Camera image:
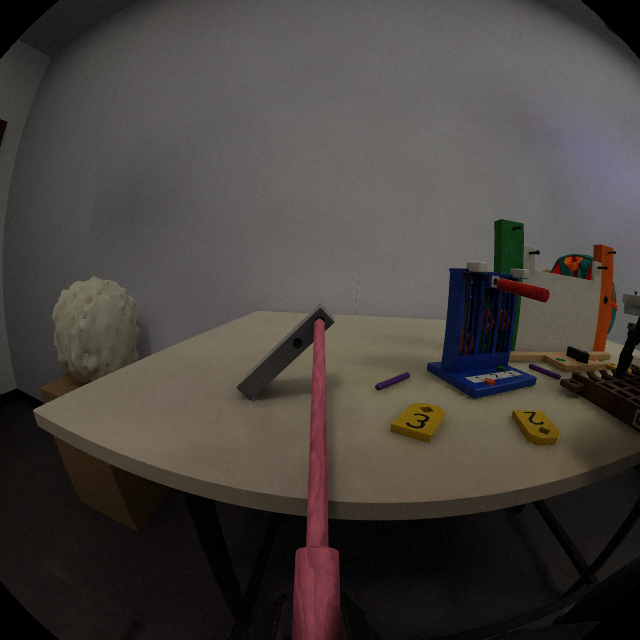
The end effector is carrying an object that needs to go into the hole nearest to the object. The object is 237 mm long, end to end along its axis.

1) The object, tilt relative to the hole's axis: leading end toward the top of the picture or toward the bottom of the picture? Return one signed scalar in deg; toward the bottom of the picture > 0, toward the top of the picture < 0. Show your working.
Leading end at [319, 320]
50 mm back along its center line: [319, 351]
If it were straight, that would be at [318, 330]
The difference has a component of 21.6 px toward the bottom of the picture
At about 1.29 px/mm, that's 21.6 / 1.29 = 16.7 mm
Its tail end leans asin(16.7 / 50) = 20° that way, so its leading end points toward the top of the picture
So: -20

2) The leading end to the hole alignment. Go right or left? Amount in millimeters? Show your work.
Leading end at [319, 320], hole at [319, 322]
Gap along the axis ≈ 1.1 mm
Pushed straight in, it lands at [319, 319]
Its miss has a component of 0.5 px left
Scale that way ≈ 1.09 px/mm
Offset = 0.5 / 1.09 = 0.5 mm
So: 0.5 mm right
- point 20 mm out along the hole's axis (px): [319, 326]
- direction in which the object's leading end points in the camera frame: [0.00, -0.48, 0.88]
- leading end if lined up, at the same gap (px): [319, 322]
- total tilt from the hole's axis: 20°
